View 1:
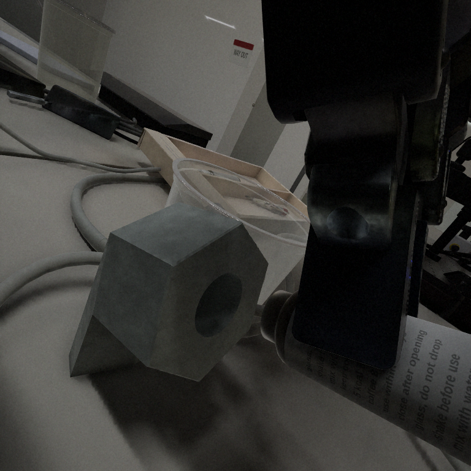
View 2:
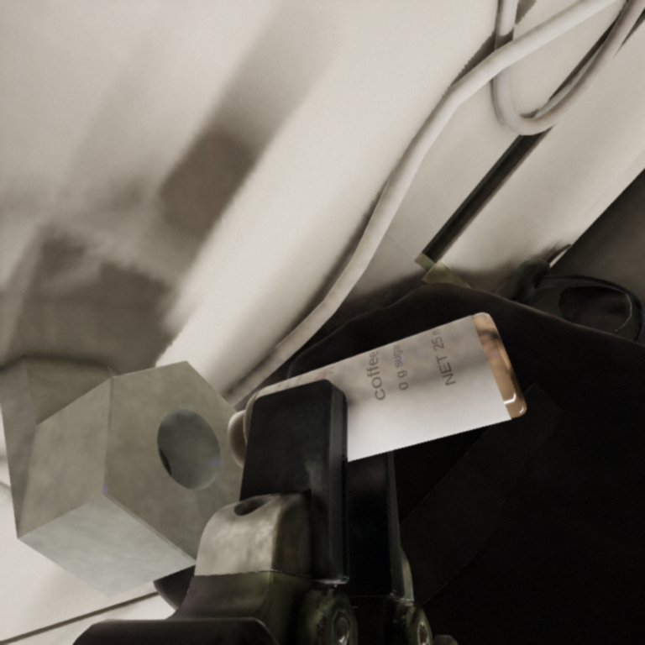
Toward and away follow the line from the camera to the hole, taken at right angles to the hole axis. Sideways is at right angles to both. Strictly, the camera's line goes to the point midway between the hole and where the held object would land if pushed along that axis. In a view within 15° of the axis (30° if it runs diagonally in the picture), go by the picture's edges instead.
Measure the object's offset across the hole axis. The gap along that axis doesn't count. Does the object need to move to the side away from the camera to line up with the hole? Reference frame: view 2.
Yes
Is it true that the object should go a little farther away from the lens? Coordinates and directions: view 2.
Yes
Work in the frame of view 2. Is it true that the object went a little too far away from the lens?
No
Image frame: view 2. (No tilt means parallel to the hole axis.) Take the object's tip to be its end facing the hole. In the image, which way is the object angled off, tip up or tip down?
Tip up
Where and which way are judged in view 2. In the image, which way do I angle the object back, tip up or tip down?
Tip down
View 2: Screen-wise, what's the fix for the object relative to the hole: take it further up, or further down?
Take it further up on the screen.
